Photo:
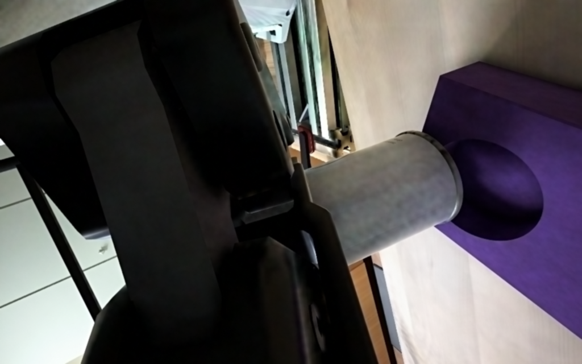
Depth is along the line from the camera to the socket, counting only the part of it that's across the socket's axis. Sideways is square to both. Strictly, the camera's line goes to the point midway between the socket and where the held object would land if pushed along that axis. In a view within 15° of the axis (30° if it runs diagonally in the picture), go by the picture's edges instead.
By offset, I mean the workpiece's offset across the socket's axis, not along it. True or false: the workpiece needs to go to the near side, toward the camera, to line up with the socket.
True
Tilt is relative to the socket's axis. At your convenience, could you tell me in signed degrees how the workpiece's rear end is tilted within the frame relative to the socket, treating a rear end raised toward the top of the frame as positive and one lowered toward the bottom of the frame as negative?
+6.2°
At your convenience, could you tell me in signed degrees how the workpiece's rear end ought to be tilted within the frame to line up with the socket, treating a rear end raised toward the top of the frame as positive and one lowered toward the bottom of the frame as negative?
-6.2°
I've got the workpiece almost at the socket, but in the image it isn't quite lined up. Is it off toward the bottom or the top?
top
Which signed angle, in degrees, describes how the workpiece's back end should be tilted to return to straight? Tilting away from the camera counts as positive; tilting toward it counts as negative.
-7.5°
